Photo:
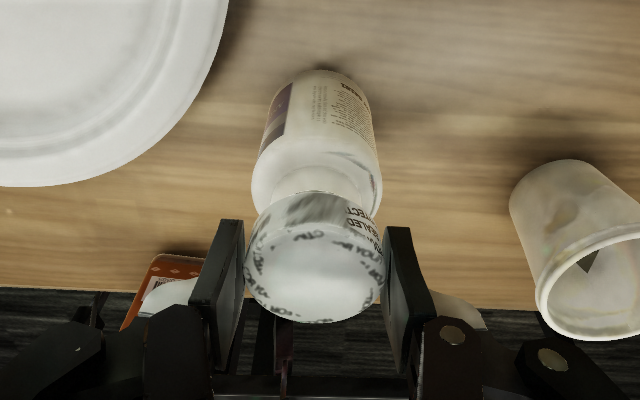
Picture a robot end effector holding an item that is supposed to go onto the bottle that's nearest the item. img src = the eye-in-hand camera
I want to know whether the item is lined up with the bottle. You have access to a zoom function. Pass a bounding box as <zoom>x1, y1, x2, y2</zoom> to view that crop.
<zoom>210, 140, 420, 350</zoom>
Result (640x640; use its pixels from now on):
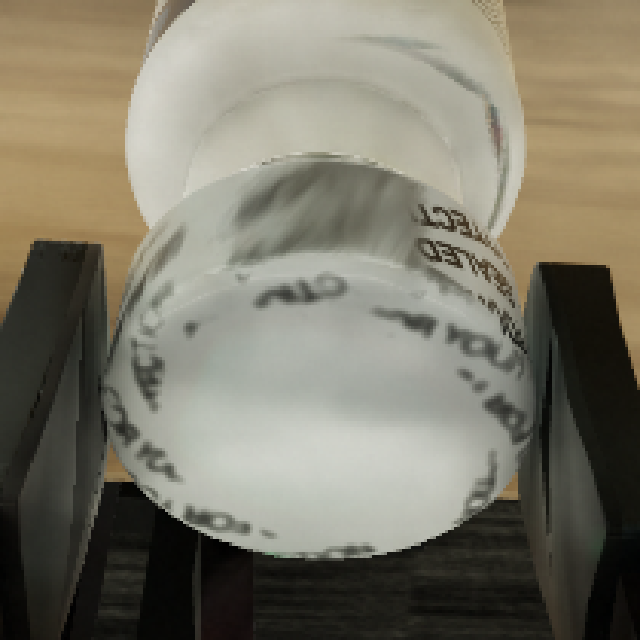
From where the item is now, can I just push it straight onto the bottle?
Yes. It's lined up and straight, so push it straight on.
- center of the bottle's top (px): (320, 278)
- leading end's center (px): (321, 306)
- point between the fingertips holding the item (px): (320, 322)
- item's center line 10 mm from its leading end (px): (318, 377)
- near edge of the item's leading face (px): (327, 148)
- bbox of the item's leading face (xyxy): [127, 150, 515, 438]
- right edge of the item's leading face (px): (514, 314)
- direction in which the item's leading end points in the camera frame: [0.02, -0.59, 0.80]
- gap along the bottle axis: 4 mm
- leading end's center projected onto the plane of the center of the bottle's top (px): (322, 280)
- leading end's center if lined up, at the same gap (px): (319, 304)
